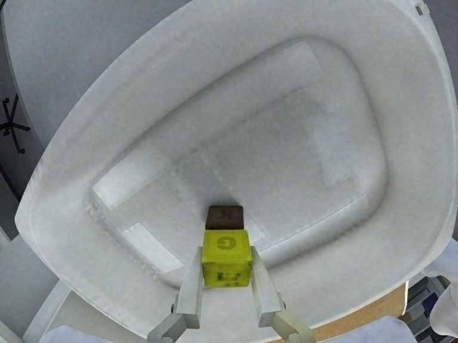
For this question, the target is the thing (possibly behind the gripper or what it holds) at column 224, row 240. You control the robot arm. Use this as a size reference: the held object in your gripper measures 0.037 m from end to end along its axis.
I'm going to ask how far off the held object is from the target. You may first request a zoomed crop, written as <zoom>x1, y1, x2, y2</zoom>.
<zoom>180, 190, 300, 310</zoom>
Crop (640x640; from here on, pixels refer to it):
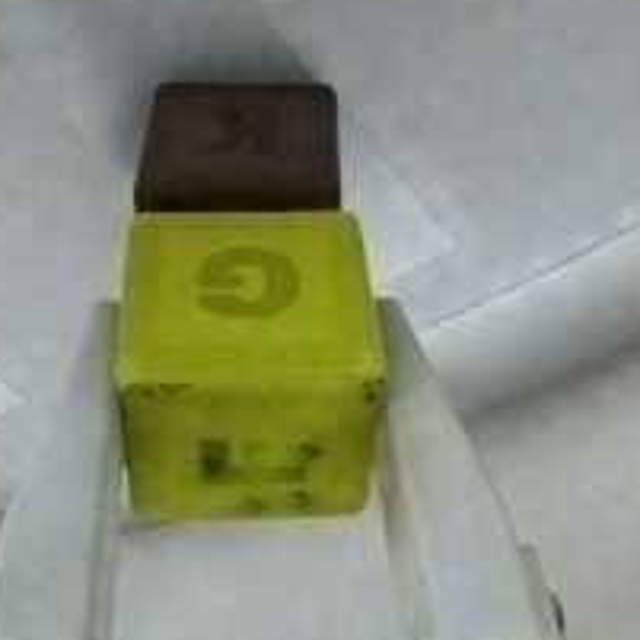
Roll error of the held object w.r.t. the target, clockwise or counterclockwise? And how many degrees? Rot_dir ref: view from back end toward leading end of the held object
1 degree clockwise
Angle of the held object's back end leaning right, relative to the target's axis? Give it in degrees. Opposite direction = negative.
4
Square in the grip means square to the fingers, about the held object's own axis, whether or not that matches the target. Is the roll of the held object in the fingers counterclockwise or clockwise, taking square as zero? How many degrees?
1 degree counterclockwise
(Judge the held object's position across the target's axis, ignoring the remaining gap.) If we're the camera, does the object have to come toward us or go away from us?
away from us
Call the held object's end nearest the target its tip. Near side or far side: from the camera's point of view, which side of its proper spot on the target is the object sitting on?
Near side
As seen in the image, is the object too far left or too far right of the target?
Too far right
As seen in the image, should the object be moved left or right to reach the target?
Left
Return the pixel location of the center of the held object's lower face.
(243, 287)
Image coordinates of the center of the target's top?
(237, 269)
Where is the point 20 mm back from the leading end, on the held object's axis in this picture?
(247, 375)
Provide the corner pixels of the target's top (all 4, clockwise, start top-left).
(133, 192), (338, 196), (332, 335), (148, 331)
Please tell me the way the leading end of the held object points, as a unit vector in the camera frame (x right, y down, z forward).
[-0.04, -0.39, 0.92]
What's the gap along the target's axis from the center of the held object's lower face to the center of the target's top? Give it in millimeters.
12.6 mm
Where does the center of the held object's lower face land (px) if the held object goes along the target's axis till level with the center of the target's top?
(247, 238)
